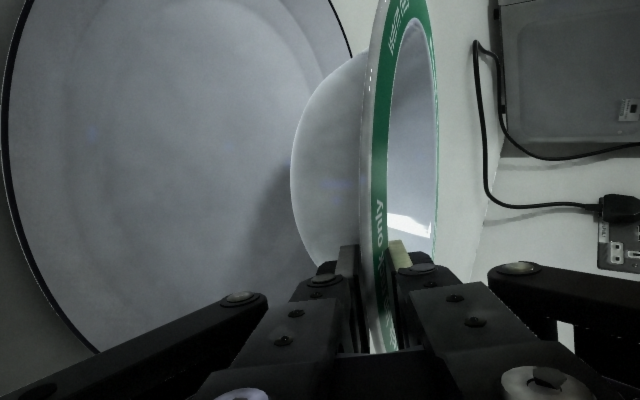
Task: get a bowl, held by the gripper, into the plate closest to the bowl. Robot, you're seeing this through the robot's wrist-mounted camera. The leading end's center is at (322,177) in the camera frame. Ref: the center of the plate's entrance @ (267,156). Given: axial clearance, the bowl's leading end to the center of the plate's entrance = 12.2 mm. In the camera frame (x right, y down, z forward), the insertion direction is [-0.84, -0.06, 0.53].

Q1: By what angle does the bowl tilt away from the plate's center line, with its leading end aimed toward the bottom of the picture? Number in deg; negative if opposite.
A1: 1
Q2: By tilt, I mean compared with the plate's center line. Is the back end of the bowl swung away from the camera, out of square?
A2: Yes
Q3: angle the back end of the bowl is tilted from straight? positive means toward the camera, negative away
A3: -10°
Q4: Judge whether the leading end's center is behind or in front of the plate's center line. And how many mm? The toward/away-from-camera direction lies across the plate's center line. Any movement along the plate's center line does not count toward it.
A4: 26.8 mm behind
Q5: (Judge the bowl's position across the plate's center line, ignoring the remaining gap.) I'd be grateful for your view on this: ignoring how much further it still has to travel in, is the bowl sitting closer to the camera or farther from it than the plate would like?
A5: farther
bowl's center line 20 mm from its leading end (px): (363,177)
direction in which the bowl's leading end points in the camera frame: [-0.93, -0.03, 0.38]
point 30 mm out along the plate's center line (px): (325,156)
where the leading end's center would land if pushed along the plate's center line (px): (302,176)
